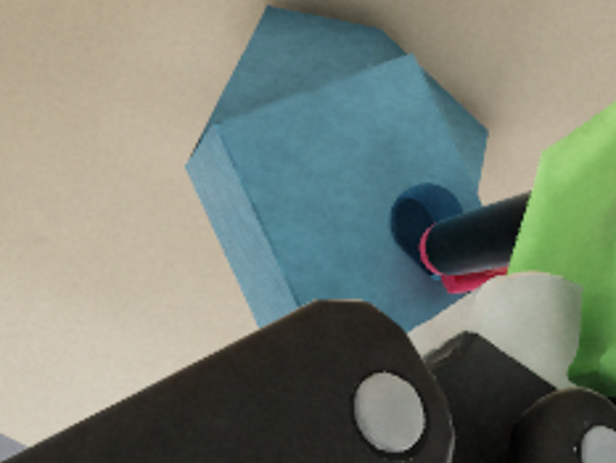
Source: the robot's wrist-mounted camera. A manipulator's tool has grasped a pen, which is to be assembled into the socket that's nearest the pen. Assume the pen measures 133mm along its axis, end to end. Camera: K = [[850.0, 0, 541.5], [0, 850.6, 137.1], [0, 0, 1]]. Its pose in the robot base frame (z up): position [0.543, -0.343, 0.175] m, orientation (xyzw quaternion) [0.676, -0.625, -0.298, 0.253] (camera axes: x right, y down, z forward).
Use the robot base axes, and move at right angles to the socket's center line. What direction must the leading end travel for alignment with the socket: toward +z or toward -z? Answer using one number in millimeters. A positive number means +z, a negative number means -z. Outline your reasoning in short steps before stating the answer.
Move toward the bottom of the picture ≈ -5.8 mm, along [-0.59, -0.39, 0.71]
Move away from the viewer ≈ -0.2 mm, along [-0.20, -0.78, -0.59]
z: -5.8 × 0.71 + -0.2 × -0.59 = -4.0 mm
Answer: -4.0
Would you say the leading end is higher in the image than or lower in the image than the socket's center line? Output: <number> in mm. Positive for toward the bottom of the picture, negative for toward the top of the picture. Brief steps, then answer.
Leading end at [446, 257], socket at [432, 229]
Gap along the axis ≈ 2.3 mm
Pushed straight in, it lands at [441, 258]
Its miss has a component of 30.0 px toward the bottom of the picture
Scale that way ≈ 5.14 px/mm
Offset = 30.0 / 5.14 = 5.8 mm
Answer: 5.8
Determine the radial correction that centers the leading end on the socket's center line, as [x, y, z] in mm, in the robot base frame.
[3.5, 2.4, -4.0]
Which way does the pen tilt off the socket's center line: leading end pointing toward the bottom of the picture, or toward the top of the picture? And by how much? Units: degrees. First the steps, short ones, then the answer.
Leading end at [446, 257]
20 mm back along its center line: [496, 245]
If it were straight, that would be at [491, 244]
The difference has a component of 2.3 px toward the bottom of the picture
At about 5.8 px/mm, that's 2.3 / 5.8 = 0.4 mm
Its rear end leans asin(0.4 / 20) = 1° that way, so its leading end points toward the top of the picture
Answer: 1° up
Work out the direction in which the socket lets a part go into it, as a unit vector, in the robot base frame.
[-0.78, 0.49, -0.38]
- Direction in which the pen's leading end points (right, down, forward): [-0.53, 0.22, 0.82]
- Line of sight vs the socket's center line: 23°
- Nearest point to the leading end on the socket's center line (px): [436, 228]
